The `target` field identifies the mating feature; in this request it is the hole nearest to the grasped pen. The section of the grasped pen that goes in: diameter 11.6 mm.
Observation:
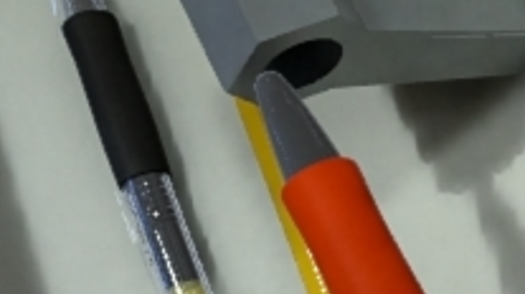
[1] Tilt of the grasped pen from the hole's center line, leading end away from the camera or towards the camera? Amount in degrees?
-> Away, 1 degree

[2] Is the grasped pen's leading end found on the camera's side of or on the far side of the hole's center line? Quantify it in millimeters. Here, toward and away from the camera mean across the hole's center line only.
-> Camera's side, 2.5 mm

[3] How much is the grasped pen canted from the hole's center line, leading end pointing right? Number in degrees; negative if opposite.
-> 0

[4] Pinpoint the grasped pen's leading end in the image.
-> x=266, y=78

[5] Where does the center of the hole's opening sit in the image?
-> x=302, y=65

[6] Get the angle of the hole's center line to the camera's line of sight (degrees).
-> 62 degrees

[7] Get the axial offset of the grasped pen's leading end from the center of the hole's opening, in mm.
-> 0.8 mm

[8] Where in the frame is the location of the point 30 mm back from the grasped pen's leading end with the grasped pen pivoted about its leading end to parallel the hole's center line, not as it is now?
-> x=357, y=259

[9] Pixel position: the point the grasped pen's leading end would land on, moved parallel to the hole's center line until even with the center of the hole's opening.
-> x=264, y=73

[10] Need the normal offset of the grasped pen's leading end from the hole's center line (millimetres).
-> 6.0 mm
